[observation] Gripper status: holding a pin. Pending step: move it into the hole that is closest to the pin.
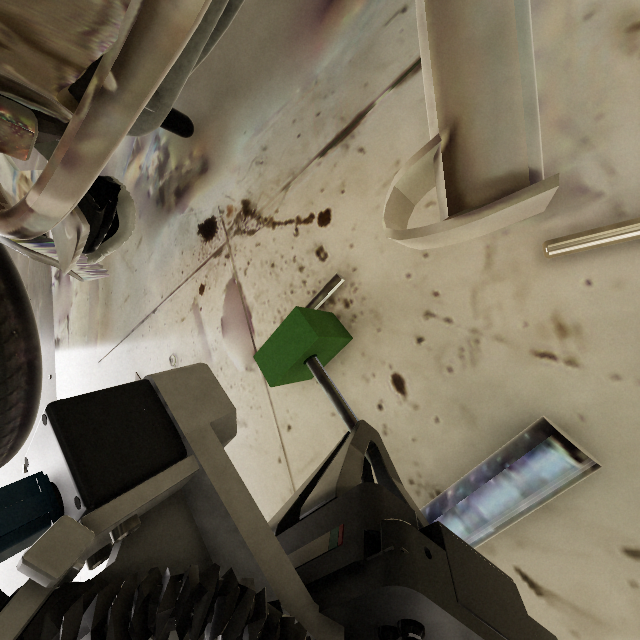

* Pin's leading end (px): [311, 360]
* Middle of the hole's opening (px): [310, 359]
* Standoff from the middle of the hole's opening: 1.1 mm
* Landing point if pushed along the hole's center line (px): [310, 359]
